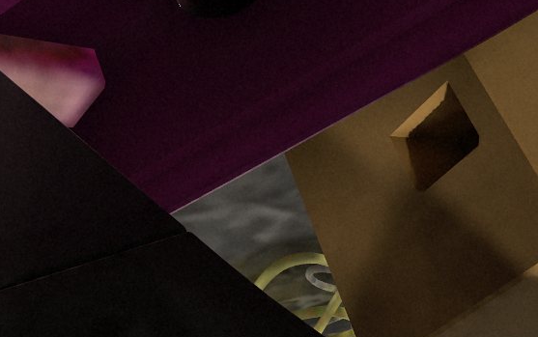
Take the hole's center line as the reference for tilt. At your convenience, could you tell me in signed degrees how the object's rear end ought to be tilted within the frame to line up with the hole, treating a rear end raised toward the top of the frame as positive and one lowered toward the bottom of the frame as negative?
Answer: -2°

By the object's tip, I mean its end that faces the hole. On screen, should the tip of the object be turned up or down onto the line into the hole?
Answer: up

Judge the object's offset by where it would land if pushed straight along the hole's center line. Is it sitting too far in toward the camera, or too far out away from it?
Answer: Too far in toward the camera

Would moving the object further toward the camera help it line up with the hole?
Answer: No

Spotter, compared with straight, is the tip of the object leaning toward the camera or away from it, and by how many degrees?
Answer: Away from the camera, 10°

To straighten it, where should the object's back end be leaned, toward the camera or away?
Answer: It should be leaned away from the camera.

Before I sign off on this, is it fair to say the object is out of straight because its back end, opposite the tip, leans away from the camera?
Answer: No

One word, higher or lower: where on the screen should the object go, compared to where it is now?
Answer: lower

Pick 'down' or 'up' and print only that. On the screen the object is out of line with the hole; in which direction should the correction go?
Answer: down

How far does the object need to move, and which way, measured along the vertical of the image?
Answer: 2.3 mm toward the bottom
